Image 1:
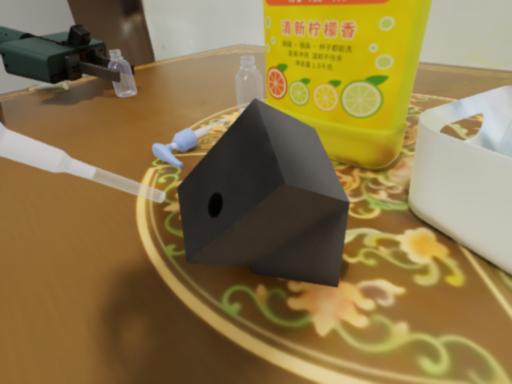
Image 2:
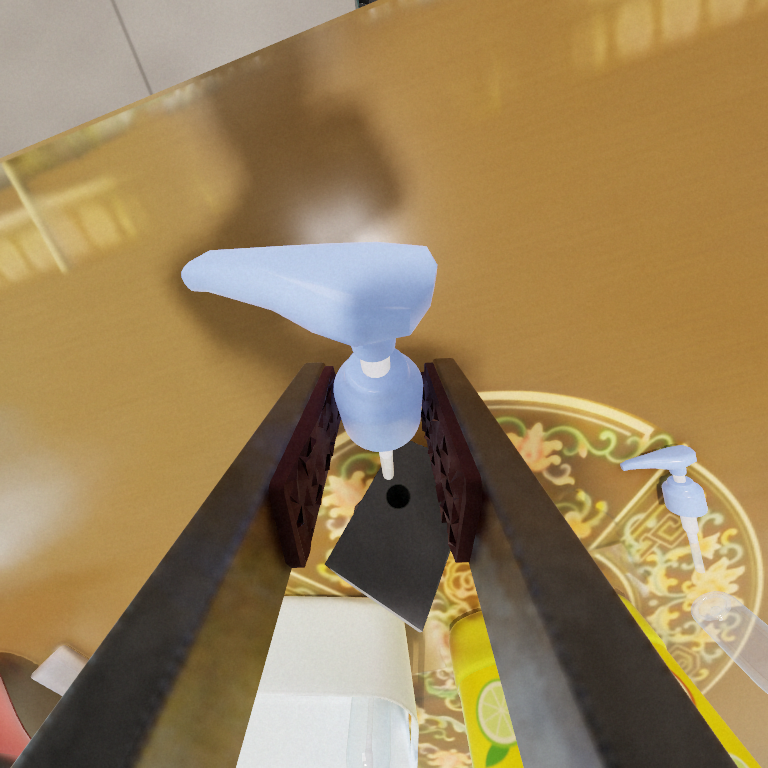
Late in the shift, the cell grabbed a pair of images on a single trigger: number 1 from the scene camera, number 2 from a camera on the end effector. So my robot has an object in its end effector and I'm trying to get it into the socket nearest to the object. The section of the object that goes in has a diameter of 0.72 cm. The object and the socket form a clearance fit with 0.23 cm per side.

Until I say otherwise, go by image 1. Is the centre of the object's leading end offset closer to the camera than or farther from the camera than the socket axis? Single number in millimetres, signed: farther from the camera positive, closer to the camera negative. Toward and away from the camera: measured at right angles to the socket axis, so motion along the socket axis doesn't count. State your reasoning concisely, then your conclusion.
Image 1: leading end at (162, 197), socket at (215, 205)
Image 2: leading end at (388, 474), socket at (398, 496)
Let g be the gap along the axis, d the offset away from image 1's camera, and s the offset downward in image 1
s ≈ 1.0 mm
In image 1 it looks 21.5 mm out along the axis: 0.84 g + 0.54 d = 21.5
In image 2 it looks -3.5 mm across the axis (right is positive): 0.93 d - 0.38 s = -3.5
Solving: g = 27.8 mm, d = -3.4 mm
Answer: -3.4

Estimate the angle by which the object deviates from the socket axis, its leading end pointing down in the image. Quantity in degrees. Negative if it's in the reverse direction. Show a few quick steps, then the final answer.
Leading end at (162, 197)
50 mm back along its center line: (13, 145)
If it were straight, that would be at (4, 169)
The difference has a component of 24.2 px up in the image
At about 3.36 px/mm, that's 24.2 / 3.36 = 7.2 mm
Its tail end leans asin(7.2 / 50) = 8° that way, so its leading end points down in the image
Answer: 8

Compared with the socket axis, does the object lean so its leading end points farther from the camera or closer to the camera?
Farther
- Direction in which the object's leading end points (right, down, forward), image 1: [0.68, 0.32, 0.66]
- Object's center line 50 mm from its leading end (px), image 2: (383, 426)
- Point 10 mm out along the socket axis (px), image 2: (397, 488)
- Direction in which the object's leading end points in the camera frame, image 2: [0.04, 0.54, 0.84]
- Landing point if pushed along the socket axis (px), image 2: (391, 497)
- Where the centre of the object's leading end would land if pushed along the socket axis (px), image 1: (218, 207)
